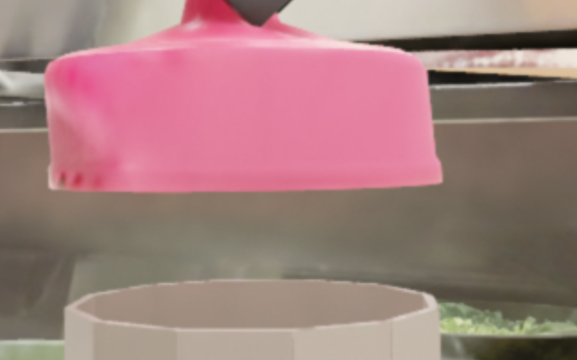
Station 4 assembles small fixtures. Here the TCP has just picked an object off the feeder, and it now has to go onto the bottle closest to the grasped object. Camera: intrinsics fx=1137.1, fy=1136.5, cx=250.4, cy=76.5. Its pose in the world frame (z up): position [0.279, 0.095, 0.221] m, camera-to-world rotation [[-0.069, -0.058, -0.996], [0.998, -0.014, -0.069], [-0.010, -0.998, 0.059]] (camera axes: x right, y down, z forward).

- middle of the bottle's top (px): [253, 300]
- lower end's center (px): [245, 184]
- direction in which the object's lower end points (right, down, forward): [0.02, 1.00, -0.06]
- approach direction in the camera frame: [0.01, 1.00, -0.06]
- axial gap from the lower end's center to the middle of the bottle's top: 16.8 mm
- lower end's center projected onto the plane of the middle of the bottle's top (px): [246, 292]
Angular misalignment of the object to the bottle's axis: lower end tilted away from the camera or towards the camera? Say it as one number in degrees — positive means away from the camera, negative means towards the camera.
0
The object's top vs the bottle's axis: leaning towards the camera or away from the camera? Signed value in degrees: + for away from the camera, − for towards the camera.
0
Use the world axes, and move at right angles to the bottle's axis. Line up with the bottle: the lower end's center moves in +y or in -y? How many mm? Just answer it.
+y, 1.6 mm
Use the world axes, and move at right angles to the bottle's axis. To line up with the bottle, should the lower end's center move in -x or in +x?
+x
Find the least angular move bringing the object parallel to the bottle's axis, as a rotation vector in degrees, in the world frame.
[0, 0, 0]
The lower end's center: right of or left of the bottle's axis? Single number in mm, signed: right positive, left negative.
-0.9
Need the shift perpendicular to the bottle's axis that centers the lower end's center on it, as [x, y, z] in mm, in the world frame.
[9.8, 1.6, 0.0]
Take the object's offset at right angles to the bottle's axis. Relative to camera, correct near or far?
Near
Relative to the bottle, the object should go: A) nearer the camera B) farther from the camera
A
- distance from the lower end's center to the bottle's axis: 10.0 mm
